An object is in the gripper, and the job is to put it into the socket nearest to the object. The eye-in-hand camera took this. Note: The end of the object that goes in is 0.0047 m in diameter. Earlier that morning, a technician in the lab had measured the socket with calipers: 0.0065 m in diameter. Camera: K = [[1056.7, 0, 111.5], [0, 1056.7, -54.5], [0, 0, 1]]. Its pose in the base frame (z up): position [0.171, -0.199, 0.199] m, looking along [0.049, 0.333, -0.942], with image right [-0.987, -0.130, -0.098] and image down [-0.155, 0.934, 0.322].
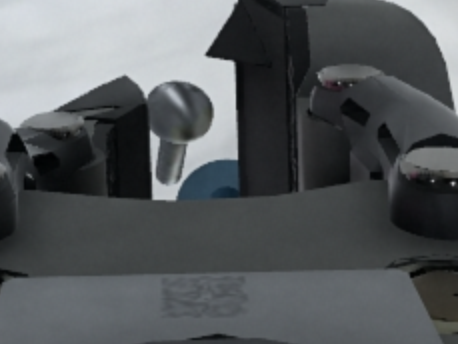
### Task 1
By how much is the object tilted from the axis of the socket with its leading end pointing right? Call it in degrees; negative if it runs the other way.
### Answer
-12

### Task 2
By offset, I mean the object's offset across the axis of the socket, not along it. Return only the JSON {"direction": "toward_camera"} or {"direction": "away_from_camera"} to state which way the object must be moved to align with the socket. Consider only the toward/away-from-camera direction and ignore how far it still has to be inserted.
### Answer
{"direction": "away_from_camera"}

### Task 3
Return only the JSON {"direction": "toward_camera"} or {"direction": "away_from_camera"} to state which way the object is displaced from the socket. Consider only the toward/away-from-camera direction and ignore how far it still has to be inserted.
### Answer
{"direction": "toward_camera"}

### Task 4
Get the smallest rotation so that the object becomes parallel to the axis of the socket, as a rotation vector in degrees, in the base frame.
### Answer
[1, 6, 11]

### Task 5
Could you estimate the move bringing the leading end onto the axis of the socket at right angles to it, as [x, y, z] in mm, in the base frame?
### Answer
[-8.5, -3.7, -2.6]

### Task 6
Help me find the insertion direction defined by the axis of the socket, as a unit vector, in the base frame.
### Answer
[-0.24, 0.86, -0.44]

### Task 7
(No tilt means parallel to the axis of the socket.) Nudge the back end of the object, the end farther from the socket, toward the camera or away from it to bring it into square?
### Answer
Away from it

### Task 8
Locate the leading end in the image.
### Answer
(168, 175)

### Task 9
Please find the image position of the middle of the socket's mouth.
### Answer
(225, 201)

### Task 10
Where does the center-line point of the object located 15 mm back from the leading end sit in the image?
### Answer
(175, 130)

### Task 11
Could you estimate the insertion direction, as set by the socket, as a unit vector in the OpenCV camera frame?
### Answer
[0.17, 0.70, 0.69]

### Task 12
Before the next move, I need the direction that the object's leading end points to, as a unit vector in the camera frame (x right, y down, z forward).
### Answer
[-0.05, 0.68, 0.74]

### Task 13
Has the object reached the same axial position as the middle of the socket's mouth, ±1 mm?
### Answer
no

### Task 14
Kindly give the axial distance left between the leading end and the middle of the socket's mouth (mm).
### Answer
15

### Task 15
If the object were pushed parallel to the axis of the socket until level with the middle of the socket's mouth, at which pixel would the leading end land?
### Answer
(178, 218)

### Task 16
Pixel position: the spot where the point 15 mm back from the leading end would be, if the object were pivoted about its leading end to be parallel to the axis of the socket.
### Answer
(156, 127)
